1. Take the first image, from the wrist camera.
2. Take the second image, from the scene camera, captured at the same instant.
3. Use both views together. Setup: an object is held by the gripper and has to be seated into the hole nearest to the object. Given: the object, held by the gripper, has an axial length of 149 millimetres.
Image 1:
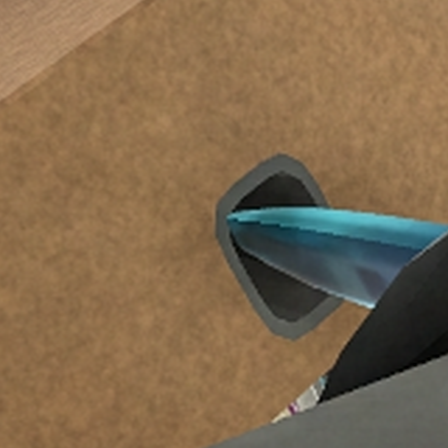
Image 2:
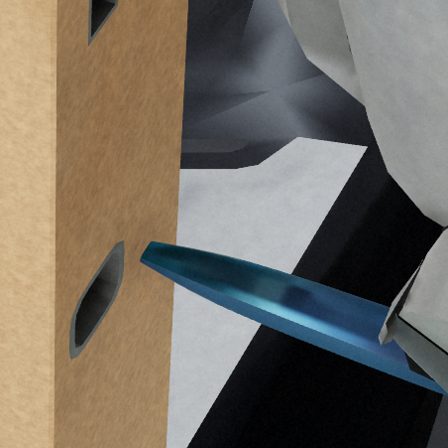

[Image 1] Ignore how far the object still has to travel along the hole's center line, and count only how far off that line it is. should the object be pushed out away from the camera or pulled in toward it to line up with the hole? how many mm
pushed out away from the camera, 7.7 mm
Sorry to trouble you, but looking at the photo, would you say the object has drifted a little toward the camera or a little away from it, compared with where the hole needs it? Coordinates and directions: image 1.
toward
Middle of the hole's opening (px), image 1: (287, 247)
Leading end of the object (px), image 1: (238, 231)
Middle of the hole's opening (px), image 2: (97, 299)
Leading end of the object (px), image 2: (145, 251)
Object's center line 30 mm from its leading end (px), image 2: (367, 332)
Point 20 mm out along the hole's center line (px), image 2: (242, 353)
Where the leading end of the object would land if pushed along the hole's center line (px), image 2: (118, 241)
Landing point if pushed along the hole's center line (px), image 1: (214, 226)
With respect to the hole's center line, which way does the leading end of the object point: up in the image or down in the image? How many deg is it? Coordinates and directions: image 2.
0 degrees
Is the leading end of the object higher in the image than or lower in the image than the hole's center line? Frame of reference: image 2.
Higher
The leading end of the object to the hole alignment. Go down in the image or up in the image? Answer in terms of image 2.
Down
